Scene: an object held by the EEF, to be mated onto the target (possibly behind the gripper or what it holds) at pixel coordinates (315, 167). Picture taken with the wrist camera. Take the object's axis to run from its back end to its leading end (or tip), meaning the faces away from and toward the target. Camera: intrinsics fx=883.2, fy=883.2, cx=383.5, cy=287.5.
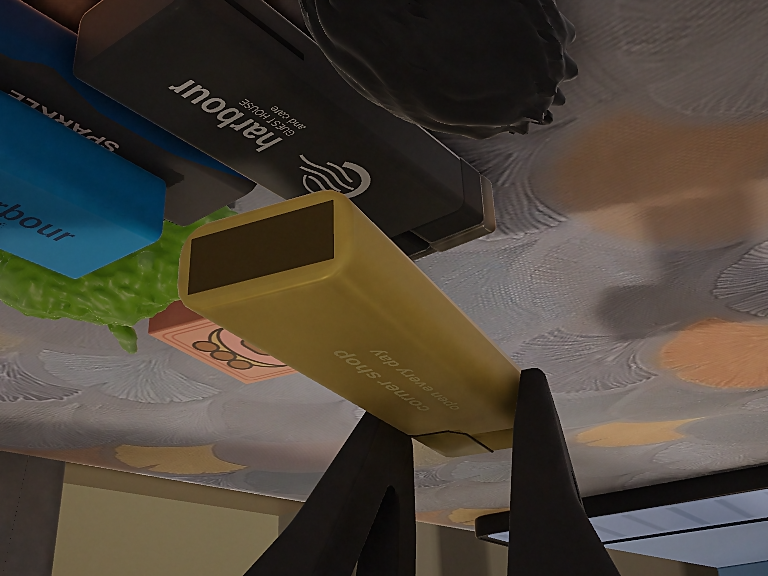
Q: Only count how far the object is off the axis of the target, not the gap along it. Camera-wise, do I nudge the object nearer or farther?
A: nearer
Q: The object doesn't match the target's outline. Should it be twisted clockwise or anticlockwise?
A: anticlockwise
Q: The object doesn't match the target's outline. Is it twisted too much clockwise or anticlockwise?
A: clockwise
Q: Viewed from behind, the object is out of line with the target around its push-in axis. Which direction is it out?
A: Clockwise
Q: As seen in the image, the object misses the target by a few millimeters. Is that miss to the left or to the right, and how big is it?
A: To the right, 13 mm
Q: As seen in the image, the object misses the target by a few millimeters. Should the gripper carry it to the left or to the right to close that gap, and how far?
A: To the left, 13 mm
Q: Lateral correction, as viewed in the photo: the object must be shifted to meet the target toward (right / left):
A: Left
